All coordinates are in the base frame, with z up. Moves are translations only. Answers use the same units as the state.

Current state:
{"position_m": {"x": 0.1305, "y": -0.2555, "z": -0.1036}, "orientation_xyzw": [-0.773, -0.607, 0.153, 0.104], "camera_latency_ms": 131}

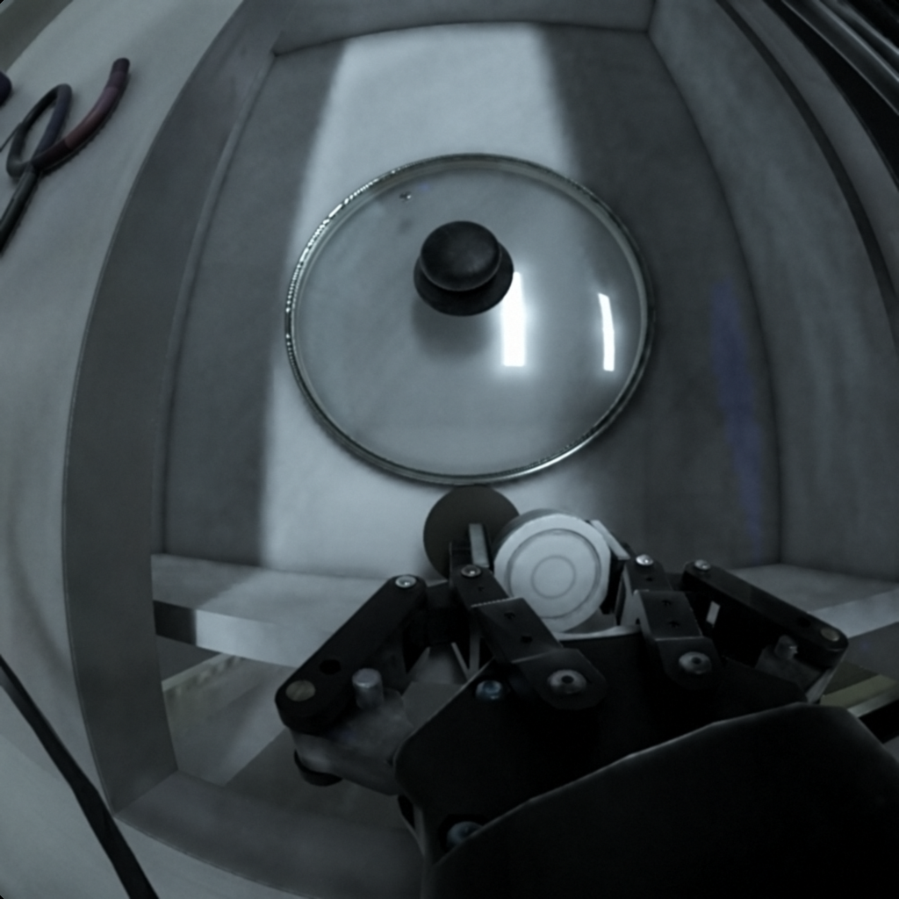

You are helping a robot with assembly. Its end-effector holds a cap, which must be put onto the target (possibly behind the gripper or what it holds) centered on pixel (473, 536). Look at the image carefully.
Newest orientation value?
[-0.773, -0.607, 0.153, 0.104]
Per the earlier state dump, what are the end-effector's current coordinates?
{"x": 0.1305, "y": -0.2555, "z": -0.1036}
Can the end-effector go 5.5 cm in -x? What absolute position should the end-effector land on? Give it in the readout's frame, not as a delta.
{"x": 0.0755, "y": -0.2555, "z": -0.1036}
